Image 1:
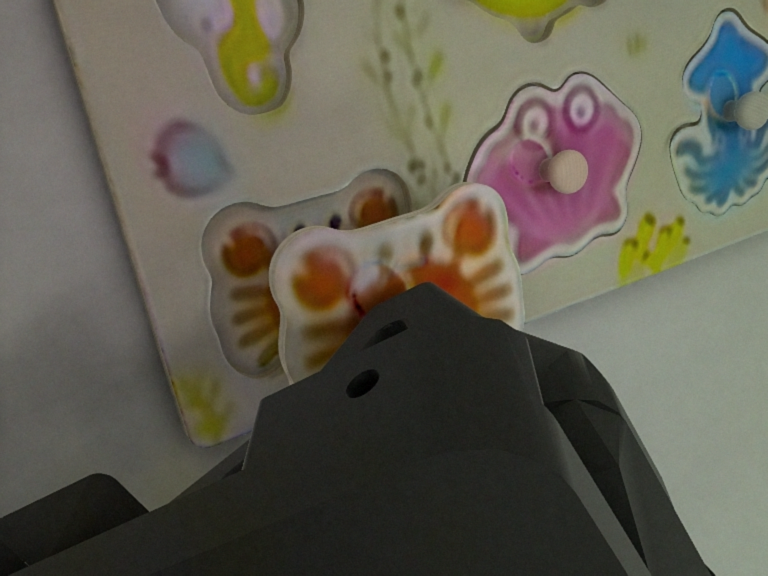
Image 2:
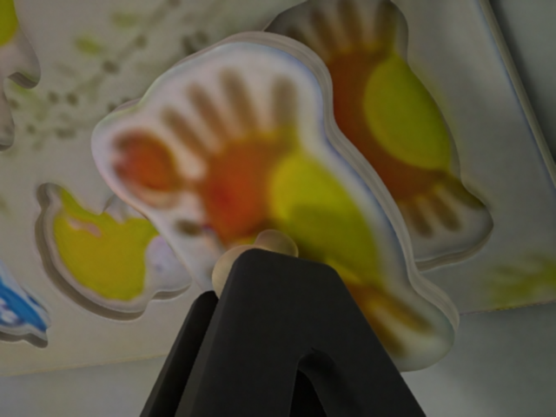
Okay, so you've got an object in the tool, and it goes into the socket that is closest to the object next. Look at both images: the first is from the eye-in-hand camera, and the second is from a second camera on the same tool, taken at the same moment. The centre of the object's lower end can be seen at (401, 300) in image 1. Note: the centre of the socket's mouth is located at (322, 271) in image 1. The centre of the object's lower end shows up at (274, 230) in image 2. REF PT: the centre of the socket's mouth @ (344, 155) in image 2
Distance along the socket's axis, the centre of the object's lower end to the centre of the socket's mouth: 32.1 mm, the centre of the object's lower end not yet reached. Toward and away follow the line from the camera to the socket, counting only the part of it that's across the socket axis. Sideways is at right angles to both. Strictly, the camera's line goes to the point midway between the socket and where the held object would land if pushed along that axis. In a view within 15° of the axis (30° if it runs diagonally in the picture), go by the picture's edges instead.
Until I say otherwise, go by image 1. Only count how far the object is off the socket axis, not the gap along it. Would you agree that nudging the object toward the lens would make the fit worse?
No
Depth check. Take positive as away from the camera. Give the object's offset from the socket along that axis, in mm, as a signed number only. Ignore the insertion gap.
+4
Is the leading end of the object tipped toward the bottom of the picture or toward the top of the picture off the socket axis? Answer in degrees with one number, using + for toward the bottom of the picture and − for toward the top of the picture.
-1
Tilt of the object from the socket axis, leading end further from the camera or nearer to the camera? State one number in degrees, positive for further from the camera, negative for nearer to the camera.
1
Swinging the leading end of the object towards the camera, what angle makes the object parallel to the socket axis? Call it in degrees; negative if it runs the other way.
1
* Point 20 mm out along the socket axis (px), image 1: (358, 286)
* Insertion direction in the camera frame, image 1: [-0.48, -0.19, 0.86]
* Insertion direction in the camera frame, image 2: [0.41, -0.54, 0.73]
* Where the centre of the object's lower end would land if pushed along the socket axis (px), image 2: (343, 135)
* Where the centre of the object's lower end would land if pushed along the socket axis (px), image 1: (338, 273)
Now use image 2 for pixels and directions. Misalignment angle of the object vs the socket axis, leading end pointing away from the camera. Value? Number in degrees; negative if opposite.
-1
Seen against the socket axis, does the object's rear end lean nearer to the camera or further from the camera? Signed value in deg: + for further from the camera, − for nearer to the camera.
1
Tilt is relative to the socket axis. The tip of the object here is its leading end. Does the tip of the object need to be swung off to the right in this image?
Yes.
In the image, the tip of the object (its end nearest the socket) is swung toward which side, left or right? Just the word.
left
